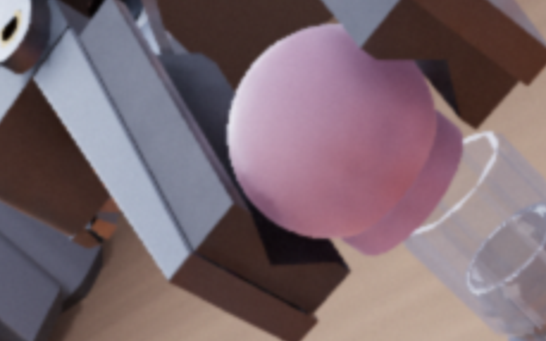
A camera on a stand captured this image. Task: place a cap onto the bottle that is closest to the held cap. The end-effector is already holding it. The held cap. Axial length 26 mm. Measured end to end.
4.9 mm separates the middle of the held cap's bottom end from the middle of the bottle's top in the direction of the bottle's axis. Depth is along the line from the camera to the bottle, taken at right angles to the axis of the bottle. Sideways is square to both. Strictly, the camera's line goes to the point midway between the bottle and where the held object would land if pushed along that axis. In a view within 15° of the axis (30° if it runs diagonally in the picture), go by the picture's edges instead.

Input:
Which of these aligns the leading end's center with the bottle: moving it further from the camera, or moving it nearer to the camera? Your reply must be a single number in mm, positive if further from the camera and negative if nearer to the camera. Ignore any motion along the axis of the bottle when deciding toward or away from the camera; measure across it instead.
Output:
4.7
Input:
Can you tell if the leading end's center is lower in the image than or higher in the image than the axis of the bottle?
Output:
Lower
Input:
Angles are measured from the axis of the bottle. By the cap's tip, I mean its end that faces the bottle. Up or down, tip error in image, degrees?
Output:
Up 7°
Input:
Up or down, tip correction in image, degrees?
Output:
Down 7°
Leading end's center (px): (408, 190)
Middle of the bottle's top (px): (446, 183)
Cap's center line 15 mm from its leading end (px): (319, 124)
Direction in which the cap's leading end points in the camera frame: [0.80, 0.46, 0.39]
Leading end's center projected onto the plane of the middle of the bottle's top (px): (434, 215)
